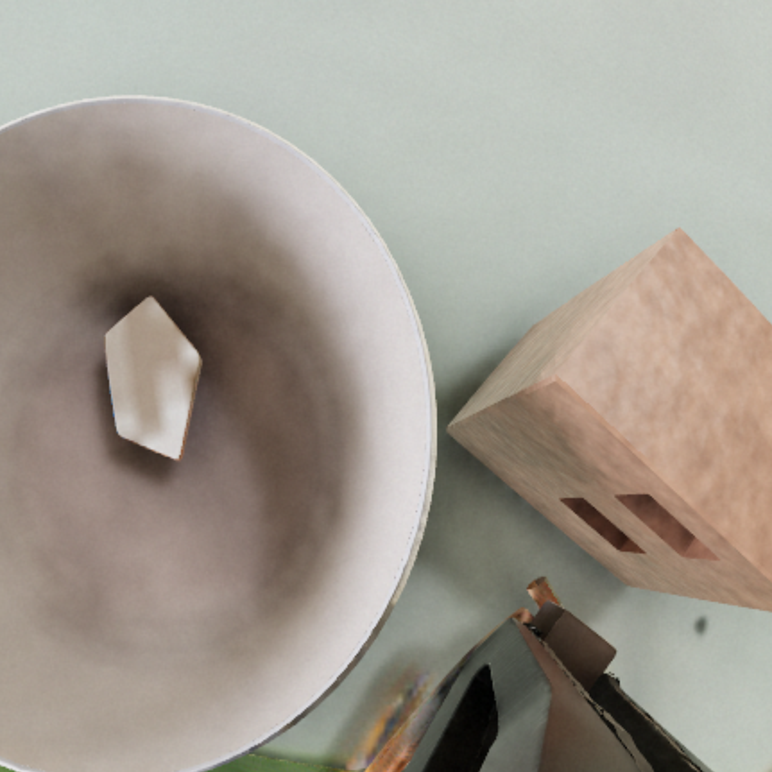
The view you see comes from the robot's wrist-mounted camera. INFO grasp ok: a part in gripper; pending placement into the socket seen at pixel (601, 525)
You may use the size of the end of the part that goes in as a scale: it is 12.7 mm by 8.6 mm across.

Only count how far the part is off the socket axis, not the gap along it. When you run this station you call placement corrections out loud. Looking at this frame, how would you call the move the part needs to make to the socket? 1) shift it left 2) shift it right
1
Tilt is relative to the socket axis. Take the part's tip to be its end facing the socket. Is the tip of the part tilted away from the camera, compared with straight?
No
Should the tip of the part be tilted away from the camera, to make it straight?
Yes
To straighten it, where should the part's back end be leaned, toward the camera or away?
It should be leaned toward the camera.
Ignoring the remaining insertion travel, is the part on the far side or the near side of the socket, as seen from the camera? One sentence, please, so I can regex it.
It is on the near side.
